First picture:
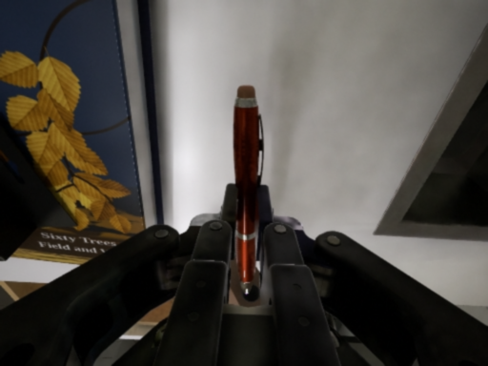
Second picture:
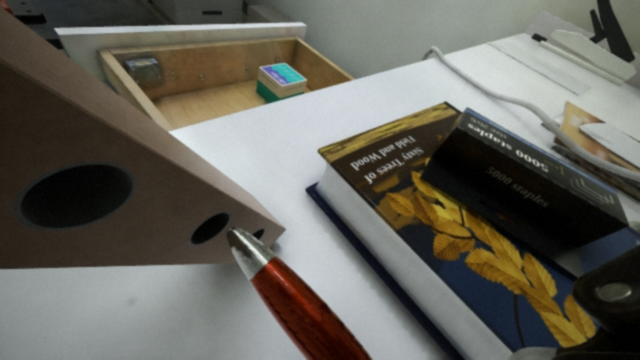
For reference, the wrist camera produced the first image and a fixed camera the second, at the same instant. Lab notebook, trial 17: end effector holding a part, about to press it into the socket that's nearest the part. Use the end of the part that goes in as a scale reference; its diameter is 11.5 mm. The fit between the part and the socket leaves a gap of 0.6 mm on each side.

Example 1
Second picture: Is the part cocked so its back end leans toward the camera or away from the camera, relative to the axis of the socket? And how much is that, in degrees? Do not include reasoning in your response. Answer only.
7 degrees away

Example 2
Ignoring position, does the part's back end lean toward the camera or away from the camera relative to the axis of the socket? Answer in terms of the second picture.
Away
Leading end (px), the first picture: x=246, y=291
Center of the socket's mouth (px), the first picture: x=251, y=292
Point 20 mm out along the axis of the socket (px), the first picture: x=251, y=276
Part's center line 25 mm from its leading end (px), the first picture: x=246, y=266
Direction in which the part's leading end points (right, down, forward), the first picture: [0.01, 0.87, 0.49]
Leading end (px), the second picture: x=230, y=230
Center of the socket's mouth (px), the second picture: x=211, y=228
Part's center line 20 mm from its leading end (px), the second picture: x=275, y=280
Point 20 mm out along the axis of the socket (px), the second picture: x=253, y=277
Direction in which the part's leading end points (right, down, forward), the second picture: [-0.70, -0.69, 0.17]
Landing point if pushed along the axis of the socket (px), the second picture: x=220, y=219
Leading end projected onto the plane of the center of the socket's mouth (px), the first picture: x=246, y=295

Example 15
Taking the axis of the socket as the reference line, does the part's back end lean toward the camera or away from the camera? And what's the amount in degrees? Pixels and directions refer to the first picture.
7 degrees away
